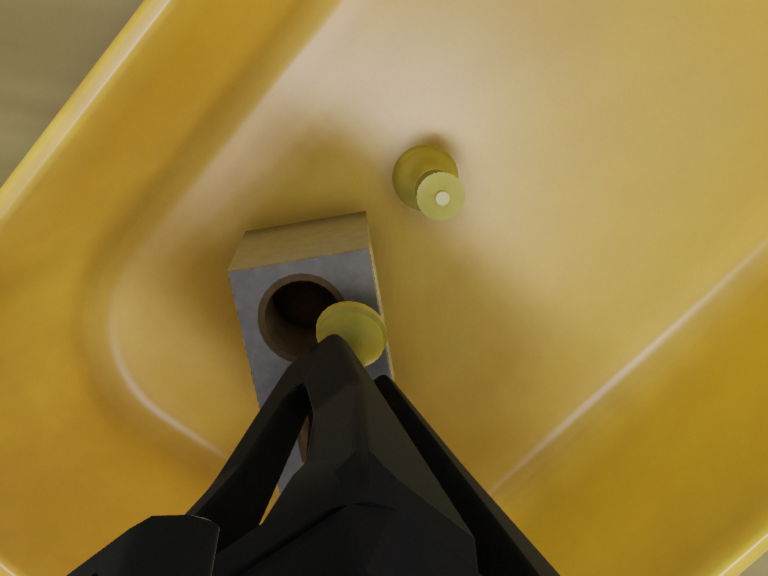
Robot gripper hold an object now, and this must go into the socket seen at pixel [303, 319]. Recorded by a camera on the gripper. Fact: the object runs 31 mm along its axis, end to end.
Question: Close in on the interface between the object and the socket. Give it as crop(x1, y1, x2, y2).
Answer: crop(190, 180, 490, 480)
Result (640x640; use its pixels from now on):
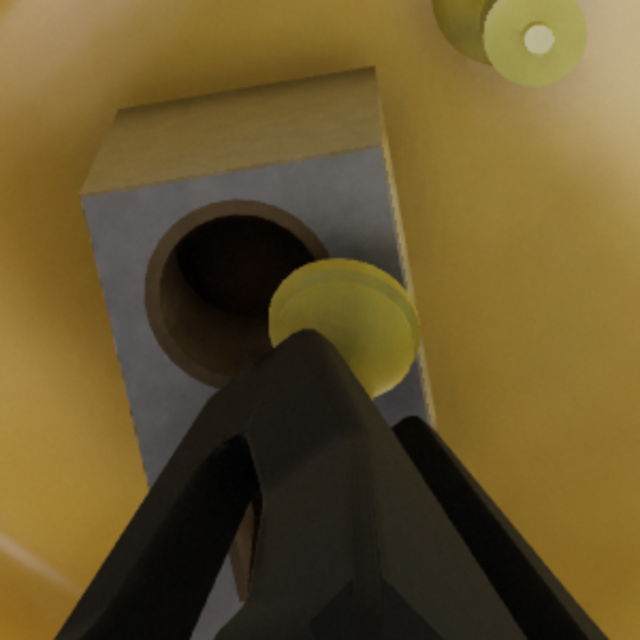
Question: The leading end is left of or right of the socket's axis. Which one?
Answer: right
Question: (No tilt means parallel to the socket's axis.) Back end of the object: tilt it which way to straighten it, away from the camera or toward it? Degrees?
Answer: Toward the camera, 20°
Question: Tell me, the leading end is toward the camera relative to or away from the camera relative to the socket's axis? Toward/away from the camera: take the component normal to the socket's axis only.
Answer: toward
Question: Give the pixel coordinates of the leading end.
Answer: (345, 320)
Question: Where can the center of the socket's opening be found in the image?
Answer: (242, 297)
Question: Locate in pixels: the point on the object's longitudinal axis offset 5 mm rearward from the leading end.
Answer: (340, 351)
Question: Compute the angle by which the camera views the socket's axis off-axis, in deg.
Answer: 21
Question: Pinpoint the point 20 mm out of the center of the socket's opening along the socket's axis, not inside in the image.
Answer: (232, 369)
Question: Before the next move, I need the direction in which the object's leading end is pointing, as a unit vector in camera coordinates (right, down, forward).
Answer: [0.06, -0.61, 0.79]
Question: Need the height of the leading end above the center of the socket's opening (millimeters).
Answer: 7.6
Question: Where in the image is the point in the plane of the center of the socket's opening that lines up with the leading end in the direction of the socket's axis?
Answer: (344, 294)
